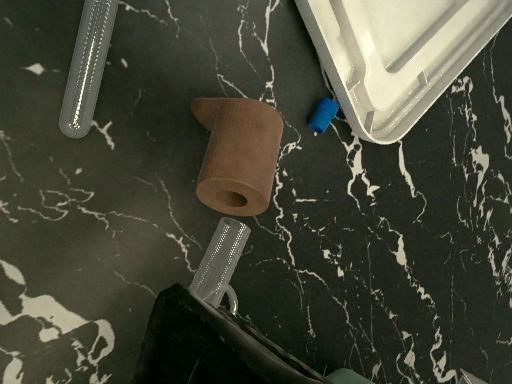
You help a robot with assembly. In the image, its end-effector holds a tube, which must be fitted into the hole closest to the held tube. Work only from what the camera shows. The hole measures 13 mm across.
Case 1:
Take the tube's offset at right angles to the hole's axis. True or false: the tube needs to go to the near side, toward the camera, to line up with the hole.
False
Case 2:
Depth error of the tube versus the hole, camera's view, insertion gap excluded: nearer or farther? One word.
nearer
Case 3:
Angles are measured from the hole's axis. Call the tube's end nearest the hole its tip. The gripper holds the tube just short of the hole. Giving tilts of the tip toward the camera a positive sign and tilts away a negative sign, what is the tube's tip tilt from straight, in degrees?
+6.7°
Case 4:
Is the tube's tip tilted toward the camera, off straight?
Yes.
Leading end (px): [235, 225]
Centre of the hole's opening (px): [231, 199]
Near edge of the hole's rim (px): [233, 191]
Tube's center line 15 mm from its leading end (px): [219, 261]
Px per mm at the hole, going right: 2.5
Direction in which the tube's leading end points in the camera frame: [0.37, -0.85, 0.37]
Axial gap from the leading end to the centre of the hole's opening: 11.4 mm
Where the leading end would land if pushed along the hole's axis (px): [241, 198]
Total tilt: 12.6 deg
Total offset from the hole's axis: 4.5 mm
